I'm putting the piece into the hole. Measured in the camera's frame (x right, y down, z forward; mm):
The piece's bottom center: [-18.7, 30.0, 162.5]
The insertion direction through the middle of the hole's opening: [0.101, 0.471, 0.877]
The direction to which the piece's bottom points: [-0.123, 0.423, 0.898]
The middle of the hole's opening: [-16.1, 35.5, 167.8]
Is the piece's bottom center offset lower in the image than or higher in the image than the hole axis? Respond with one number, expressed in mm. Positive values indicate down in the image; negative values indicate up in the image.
-2

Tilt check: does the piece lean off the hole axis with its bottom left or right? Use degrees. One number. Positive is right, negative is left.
-13

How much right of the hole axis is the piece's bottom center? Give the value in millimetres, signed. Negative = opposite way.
-2

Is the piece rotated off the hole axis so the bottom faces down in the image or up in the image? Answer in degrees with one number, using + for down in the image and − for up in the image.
-3
